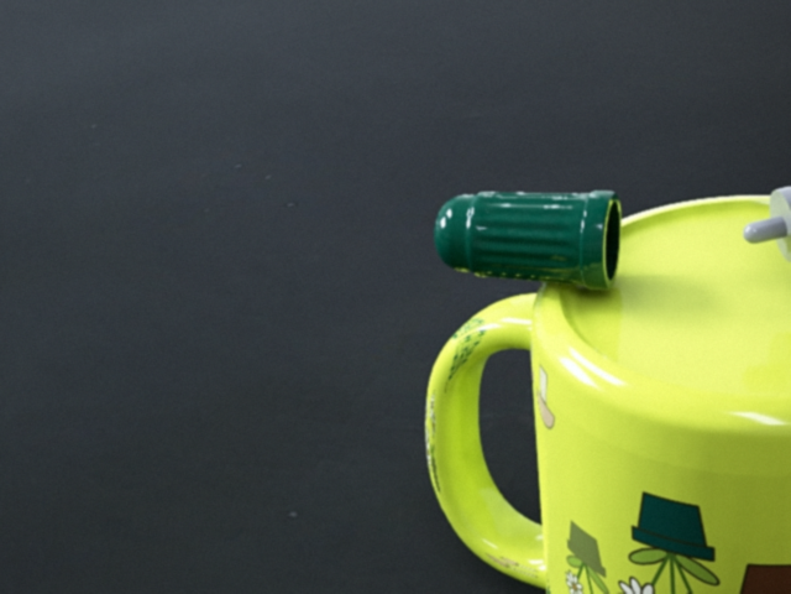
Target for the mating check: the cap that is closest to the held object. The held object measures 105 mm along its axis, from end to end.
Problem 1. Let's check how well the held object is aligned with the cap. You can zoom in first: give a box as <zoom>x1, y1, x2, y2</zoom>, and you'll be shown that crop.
<zoom>491, 110, 791, 410</zoom>
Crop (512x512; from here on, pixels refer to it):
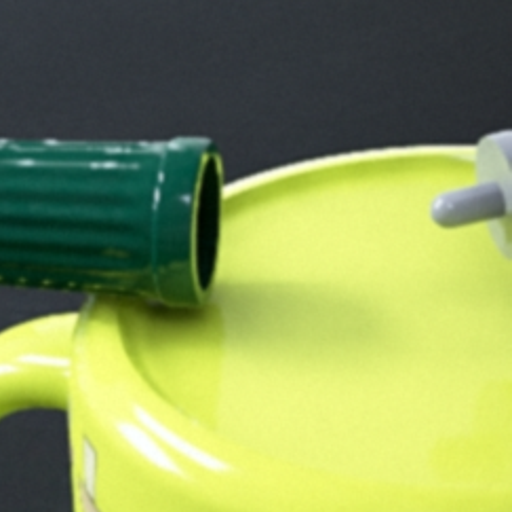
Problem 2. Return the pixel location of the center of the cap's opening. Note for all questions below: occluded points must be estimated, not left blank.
[207, 223]
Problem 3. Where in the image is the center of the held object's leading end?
[430, 215]
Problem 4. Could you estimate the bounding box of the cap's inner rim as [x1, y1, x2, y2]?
[195, 156, 220, 290]
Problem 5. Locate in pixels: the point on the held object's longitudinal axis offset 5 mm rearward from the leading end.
[475, 204]
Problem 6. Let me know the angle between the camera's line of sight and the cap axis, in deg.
80
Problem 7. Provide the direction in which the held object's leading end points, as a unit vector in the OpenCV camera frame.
[-0.97, 0.23, -0.07]
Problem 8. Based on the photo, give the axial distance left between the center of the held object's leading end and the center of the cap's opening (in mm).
24.6
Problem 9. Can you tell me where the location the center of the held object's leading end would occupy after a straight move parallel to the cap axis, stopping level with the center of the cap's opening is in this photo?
[201, 203]
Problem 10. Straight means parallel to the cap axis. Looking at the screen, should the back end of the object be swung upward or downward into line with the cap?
downward
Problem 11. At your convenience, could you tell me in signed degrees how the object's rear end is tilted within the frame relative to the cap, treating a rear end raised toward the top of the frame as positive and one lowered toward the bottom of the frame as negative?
+16°
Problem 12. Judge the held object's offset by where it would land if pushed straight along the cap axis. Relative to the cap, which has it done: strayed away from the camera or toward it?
toward
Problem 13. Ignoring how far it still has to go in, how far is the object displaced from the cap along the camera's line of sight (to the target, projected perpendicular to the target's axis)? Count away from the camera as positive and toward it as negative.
-4.5 mm
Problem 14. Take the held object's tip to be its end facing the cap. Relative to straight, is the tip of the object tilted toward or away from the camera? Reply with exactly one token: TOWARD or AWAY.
TOWARD
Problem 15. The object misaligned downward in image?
No
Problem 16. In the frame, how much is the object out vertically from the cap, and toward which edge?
2.1 mm, toward the top edge
